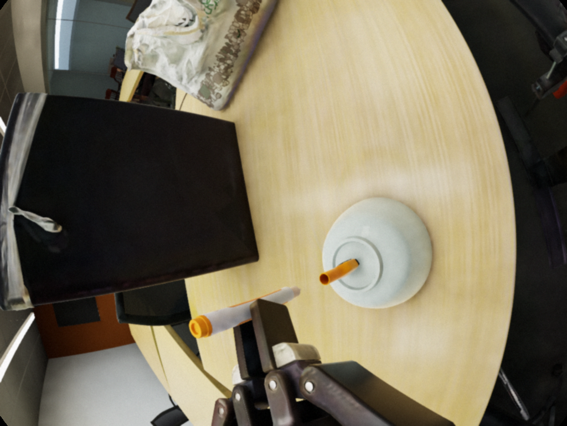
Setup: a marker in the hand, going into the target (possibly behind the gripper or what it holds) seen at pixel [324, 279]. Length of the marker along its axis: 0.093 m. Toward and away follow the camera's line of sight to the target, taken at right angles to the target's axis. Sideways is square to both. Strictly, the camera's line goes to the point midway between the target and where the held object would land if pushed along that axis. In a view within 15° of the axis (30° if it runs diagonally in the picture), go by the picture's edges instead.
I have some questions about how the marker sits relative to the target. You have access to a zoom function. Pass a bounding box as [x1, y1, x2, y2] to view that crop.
[260, 230, 360, 330]
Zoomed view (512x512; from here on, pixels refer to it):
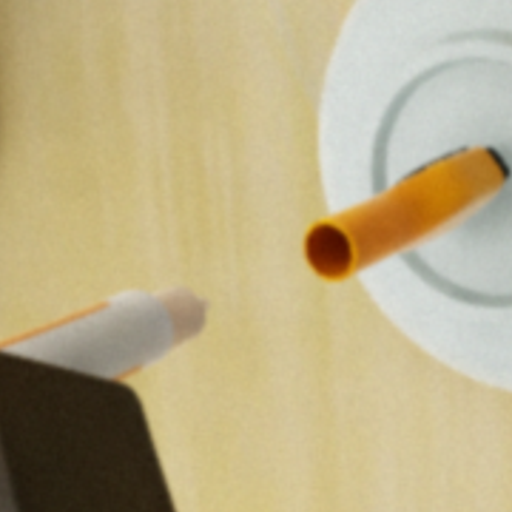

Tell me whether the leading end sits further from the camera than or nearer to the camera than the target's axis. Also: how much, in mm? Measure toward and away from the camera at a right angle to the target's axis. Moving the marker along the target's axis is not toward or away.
further, 2.2 mm

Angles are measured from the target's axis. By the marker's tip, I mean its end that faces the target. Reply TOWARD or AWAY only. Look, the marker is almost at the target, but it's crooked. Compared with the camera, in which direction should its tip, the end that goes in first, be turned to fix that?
TOWARD

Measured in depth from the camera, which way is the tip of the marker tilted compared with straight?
Away from the camera
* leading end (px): (205, 303)
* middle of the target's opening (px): (328, 251)
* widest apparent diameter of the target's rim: 56 px
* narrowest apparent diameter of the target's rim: 44 px
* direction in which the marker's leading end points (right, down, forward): [0.53, 0.06, 0.85]
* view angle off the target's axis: 38.4°

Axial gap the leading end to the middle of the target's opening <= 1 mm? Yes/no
no
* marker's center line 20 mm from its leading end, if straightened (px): (105, 344)
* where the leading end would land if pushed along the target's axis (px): (318, 254)
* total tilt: 13.6°
